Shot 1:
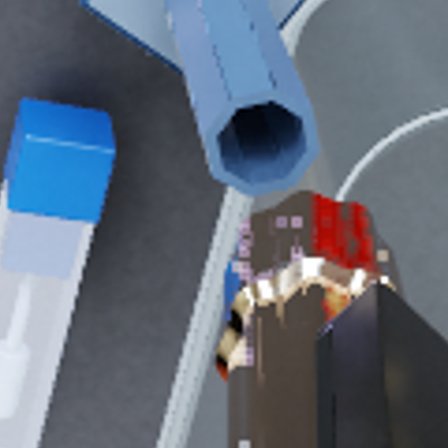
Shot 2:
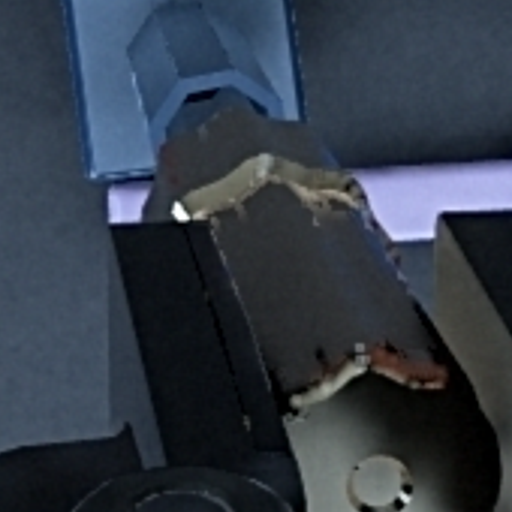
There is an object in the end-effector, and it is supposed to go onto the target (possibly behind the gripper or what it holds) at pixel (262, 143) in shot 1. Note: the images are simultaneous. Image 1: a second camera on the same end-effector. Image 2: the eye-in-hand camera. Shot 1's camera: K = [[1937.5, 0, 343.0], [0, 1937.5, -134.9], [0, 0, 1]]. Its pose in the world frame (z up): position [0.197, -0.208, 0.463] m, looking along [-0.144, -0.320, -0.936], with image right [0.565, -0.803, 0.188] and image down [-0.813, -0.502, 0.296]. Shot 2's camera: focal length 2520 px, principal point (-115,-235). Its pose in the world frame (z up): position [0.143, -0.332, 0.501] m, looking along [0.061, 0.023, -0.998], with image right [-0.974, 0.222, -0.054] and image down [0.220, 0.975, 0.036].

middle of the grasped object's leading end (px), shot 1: (310,268)
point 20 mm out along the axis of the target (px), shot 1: (291,227)
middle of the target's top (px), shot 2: (220,140)
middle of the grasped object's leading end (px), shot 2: (243,205)
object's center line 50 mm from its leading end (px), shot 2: (368,465)
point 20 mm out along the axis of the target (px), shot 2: (238,183)
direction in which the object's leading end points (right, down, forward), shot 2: [-0.01, -0.15, 0.99]
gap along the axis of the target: 29.2 mm
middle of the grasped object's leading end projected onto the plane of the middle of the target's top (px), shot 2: (215,139)
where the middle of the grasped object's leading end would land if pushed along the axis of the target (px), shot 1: (265,141)

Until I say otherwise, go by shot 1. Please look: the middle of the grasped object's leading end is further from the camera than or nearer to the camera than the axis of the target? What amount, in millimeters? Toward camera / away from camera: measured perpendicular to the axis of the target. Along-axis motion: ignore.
nearer, 0.1 mm

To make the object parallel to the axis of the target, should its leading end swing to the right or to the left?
left

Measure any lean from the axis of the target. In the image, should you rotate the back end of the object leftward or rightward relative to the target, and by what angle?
Rightward, 6°

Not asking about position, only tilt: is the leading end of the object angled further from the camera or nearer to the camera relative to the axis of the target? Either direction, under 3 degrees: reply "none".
further

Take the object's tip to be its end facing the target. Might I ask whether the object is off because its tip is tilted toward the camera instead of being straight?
No
